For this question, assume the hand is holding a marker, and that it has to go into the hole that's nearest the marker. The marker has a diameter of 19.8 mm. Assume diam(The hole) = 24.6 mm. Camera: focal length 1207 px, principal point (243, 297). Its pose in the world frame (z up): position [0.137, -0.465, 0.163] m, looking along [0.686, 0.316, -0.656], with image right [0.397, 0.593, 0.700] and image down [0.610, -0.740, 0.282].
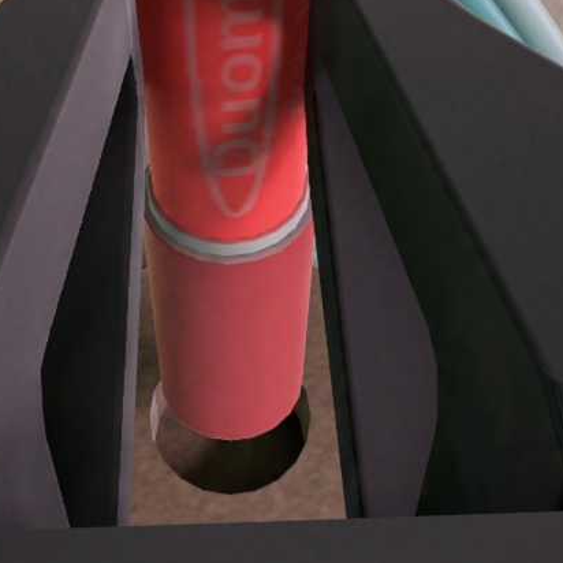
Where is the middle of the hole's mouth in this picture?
(230, 415)

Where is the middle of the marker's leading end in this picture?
(231, 379)

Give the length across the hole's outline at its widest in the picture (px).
161 px

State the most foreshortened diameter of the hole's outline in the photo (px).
153 px

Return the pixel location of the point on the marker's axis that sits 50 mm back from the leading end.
(228, 153)

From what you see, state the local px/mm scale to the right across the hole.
6.5

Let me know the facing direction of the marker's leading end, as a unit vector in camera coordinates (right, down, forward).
[0.00, 0.54, 0.84]

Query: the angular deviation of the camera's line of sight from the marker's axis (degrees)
29°

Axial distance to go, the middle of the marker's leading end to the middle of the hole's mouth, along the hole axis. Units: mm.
17.2 mm

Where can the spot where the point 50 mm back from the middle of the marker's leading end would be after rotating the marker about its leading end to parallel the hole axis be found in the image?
(235, 225)

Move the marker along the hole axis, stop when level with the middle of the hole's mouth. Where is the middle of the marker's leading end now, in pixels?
(230, 414)

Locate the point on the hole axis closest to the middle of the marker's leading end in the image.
(231, 379)

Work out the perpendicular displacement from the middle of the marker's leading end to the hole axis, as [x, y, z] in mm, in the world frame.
[0.0, -0.1, 0.0]

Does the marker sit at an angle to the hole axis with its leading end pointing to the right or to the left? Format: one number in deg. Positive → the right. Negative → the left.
1

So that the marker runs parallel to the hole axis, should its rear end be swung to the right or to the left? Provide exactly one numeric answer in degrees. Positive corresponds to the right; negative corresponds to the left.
1

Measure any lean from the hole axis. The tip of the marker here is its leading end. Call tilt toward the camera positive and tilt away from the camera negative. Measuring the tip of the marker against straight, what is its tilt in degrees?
+10°

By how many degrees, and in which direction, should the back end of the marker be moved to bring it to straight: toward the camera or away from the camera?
10°, toward the camera

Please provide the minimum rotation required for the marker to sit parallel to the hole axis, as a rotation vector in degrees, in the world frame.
[4, 7, 7]

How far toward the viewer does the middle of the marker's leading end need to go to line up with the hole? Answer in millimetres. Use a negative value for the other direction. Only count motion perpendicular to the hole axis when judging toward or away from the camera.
0.1
